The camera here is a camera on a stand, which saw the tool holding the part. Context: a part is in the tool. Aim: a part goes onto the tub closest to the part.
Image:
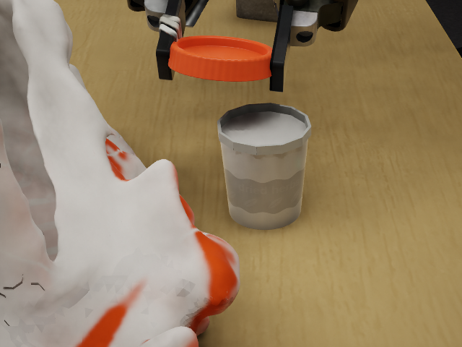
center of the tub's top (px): (263, 123)
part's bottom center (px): (221, 67)
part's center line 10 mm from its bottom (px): (222, 47)
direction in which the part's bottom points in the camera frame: [-0.08, 0.93, 0.35]
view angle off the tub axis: 63 degrees
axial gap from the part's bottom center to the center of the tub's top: 23.2 mm
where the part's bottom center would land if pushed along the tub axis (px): (223, 111)
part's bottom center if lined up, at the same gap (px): (263, 79)
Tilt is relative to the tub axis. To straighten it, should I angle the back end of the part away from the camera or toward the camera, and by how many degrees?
Toward the camera, 10 degrees
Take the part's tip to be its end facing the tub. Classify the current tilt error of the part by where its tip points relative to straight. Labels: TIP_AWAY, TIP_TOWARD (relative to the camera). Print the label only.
TIP_TOWARD
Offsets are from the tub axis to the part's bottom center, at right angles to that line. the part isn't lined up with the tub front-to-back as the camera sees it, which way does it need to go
forward, toward the camera
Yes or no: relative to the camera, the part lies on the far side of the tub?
Yes
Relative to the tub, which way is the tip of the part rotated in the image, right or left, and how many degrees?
Left, 6 degrees
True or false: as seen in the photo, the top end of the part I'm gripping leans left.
False
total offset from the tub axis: 24.6 mm
